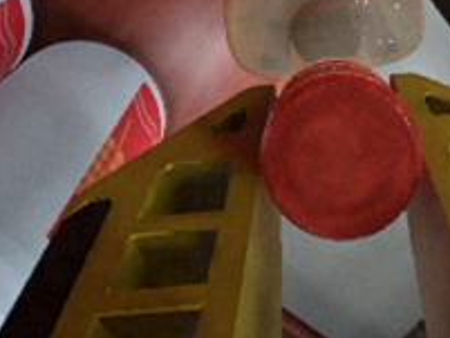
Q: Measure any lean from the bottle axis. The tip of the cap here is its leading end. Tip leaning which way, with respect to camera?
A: Away from the camera.
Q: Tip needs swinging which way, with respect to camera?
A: Toward the camera.
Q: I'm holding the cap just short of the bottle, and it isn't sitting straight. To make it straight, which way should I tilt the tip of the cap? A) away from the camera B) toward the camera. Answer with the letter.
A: B
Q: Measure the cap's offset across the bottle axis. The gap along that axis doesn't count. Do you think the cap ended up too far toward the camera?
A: No
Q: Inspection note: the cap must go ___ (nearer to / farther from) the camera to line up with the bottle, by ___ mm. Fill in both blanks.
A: Nearer to, 1.9 mm
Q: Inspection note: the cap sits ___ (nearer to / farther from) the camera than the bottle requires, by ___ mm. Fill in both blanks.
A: Farther from, 1.9 mm
